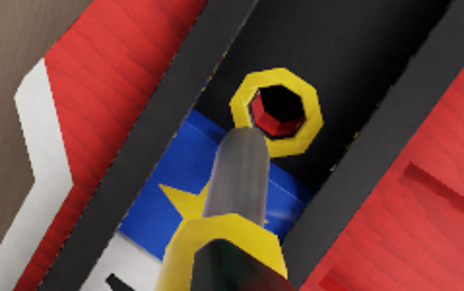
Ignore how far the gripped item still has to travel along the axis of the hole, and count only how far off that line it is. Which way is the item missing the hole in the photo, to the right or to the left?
It's missing it to the left.
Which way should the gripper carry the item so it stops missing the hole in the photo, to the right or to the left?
It should carry it to the right.
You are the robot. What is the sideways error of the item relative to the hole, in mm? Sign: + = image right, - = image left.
-3.8 mm
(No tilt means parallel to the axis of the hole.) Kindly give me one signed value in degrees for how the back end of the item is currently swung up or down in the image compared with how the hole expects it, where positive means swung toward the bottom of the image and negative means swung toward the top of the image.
+10.6°
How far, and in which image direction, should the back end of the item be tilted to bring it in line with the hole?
9.0° to the left
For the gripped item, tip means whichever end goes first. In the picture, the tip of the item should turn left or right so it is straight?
right
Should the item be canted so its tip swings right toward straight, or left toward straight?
Right
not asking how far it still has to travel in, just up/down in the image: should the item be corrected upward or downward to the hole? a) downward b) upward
b
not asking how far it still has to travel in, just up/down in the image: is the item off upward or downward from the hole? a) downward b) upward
a
